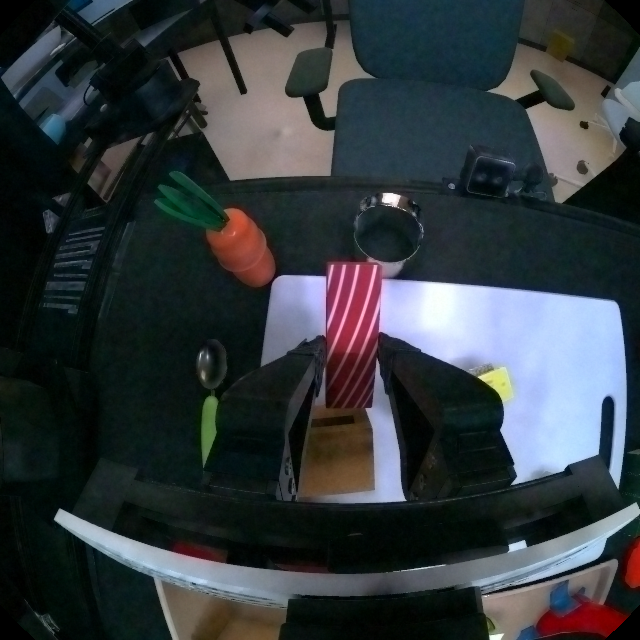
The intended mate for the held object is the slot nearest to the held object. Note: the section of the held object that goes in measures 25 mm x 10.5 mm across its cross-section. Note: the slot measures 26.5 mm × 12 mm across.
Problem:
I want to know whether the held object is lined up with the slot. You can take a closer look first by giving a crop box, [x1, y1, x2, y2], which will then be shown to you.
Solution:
[210, 250, 470, 510]
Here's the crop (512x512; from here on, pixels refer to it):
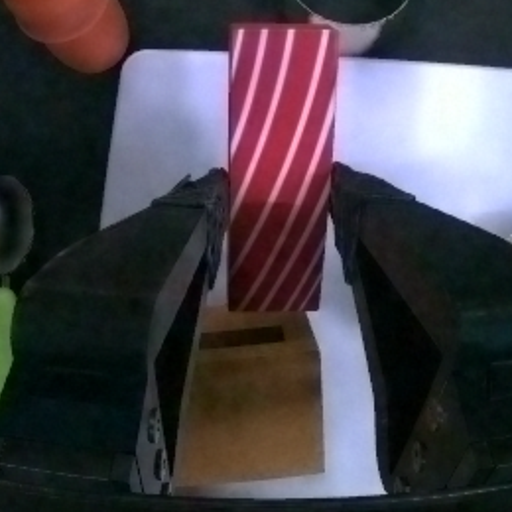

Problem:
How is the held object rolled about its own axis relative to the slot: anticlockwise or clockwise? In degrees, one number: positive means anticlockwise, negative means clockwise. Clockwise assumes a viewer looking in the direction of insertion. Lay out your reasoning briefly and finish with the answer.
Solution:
Across its leading end, its midline runs from (227, 304) to (315, 301)
Matched to the slot, that would run from (227, 303) to (316, 301)
So it's rolled about 2° anticlockwise
Final answer: 2

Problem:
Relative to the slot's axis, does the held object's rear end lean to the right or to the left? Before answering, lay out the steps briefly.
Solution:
Leading end at (271, 302)
50 mm back along its center line: (280, 131)
If it were straight, that would be at (255, 123)
The difference has a component of 21.8 px to the right
At about 3.96 px/mm, that's 21.8 / 3.96 = 5.5 mm
Its rear end leans asin(5.5 / 50) = 6° that way, so its leading end points to the left
Final answer: Right

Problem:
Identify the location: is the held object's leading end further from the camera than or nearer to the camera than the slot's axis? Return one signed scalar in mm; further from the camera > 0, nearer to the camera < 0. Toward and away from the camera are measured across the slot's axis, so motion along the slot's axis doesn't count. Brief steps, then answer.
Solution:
Leading end at (271, 302), slot at (239, 337)
Gap along the axis ≈ 14.5 mm
Pushed straight in, it lands at (275, 348)
Its miss has a component of 14.3 px nearer to the camera
Scale that way ≈ 1.48 px/mm
Offset = 14.3 / 1.48 = 9.7 mm
Final answer: -9.7

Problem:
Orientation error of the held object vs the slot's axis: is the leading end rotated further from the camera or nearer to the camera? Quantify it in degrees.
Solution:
13° further

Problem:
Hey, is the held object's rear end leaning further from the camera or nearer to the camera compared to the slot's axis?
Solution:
Nearer

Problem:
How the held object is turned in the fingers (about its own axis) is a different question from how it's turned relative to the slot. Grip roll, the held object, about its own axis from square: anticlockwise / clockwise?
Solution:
Anticlockwise

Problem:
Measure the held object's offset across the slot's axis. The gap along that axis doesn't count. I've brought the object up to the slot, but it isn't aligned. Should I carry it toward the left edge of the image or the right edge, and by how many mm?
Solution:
The left edge, 10.1 mm
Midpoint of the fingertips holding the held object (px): (278, 172)
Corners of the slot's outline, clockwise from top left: (196, 333), (281, 325), (285, 341), (195, 350)
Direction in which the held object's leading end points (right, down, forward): [0.00, 0.95, 0.32]
